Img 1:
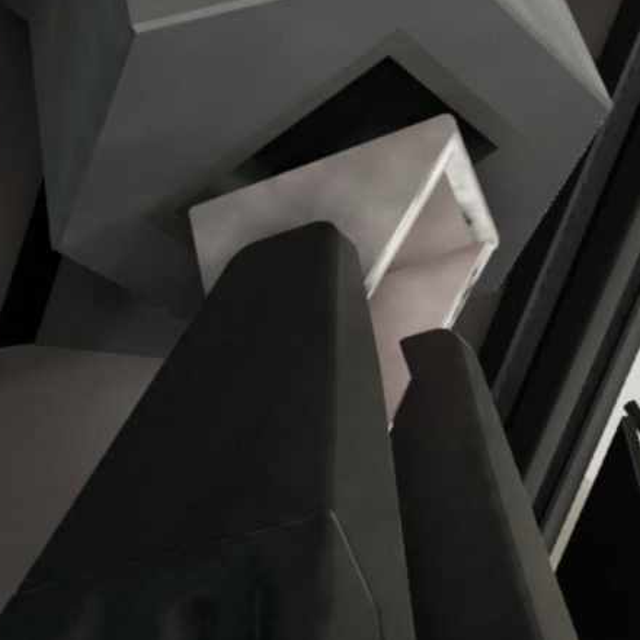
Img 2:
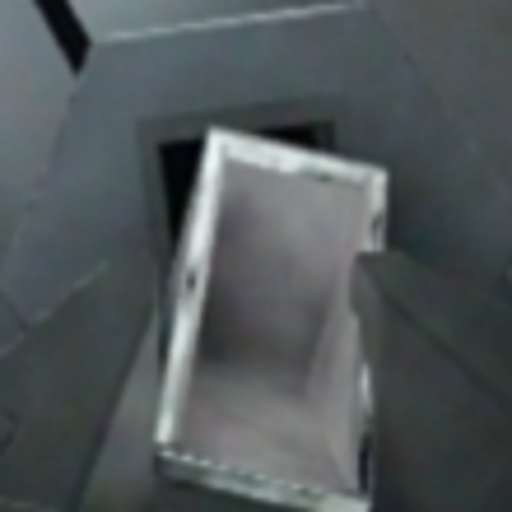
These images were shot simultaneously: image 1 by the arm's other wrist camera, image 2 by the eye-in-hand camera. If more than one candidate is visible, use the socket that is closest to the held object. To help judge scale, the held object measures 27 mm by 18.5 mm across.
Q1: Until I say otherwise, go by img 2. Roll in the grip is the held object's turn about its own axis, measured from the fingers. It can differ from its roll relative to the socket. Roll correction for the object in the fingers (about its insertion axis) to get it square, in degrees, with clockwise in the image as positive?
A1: -14.9°

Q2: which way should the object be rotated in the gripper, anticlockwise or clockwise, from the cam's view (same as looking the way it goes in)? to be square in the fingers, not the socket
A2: anticlockwise

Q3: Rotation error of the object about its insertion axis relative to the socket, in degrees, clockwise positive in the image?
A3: +21.5

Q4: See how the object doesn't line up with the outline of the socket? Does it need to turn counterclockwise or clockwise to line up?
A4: counterclockwise

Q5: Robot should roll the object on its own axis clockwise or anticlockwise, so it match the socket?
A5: anticlockwise
